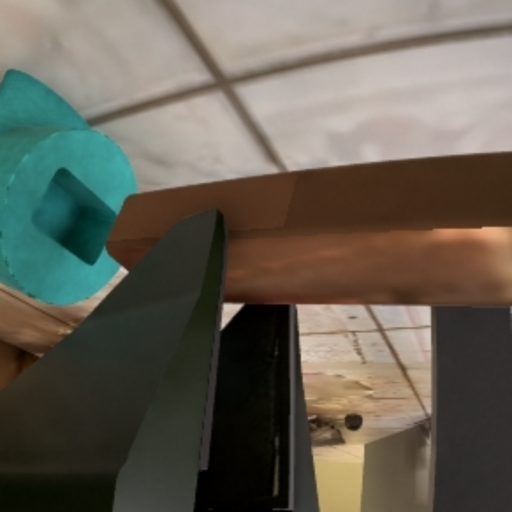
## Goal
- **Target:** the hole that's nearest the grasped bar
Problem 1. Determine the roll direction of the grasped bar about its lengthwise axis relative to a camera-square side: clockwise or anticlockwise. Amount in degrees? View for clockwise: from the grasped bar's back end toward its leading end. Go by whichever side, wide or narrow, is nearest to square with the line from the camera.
34.1 deg clockwise
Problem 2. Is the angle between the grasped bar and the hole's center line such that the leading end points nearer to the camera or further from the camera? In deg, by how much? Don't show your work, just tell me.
2.1 deg further
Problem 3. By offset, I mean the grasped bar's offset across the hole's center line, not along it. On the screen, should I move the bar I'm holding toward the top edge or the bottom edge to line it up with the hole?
top
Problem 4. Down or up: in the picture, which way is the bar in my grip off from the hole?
down
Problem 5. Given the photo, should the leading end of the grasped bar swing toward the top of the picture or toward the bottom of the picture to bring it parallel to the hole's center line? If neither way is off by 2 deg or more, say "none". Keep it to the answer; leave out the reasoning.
up
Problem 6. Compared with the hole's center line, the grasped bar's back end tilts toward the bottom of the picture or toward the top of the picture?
up
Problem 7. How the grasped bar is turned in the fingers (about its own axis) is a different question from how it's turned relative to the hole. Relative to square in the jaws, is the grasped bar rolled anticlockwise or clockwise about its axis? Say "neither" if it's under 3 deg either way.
neither
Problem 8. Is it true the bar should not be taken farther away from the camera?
Yes
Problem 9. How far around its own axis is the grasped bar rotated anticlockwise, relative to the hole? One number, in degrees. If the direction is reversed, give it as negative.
-4.3
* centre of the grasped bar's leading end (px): [149, 250]
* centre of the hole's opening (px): [77, 218]
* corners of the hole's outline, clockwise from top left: [60, 163], [120, 216], [93, 268], [27, 221]
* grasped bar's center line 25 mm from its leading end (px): [212, 247]
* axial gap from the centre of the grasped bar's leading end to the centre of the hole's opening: 33 mm
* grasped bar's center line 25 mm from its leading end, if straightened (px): [211, 267]
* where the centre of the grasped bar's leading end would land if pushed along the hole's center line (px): [85, 233]
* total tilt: 13.5 deg
